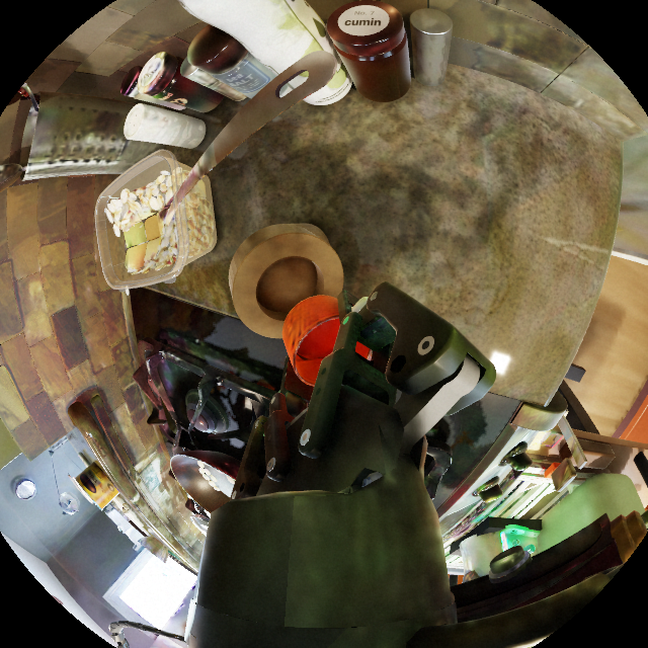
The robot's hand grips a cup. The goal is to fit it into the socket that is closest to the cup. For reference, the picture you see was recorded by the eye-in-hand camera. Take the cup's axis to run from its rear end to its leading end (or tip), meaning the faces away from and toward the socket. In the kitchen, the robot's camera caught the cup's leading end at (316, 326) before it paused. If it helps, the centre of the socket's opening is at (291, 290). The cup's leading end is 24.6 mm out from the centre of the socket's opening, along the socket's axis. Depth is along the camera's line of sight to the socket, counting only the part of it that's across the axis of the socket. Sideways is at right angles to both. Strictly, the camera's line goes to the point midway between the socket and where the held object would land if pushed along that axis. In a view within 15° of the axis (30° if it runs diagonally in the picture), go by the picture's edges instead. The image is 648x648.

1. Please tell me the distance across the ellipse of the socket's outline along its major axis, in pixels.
71 px

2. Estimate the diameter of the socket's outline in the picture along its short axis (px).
61 px

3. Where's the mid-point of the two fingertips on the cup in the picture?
(326, 329)

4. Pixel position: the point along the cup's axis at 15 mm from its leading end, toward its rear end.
(324, 338)

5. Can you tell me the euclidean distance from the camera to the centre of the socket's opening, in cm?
19.4 cm

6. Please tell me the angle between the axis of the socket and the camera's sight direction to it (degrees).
31°

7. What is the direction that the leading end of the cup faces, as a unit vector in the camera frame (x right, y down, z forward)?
[-0.36, -0.48, 0.80]

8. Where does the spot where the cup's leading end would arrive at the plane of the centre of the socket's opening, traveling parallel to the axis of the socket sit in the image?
(304, 310)

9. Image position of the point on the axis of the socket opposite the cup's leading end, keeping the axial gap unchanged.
(302, 306)

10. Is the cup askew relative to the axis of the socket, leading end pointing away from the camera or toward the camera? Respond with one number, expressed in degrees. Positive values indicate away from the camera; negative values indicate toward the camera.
4

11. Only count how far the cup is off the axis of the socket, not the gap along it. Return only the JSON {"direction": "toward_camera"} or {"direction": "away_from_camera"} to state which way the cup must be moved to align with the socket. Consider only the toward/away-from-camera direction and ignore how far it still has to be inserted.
{"direction": "toward_camera"}

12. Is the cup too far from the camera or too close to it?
Too far from the camera, by 21.6 mm.
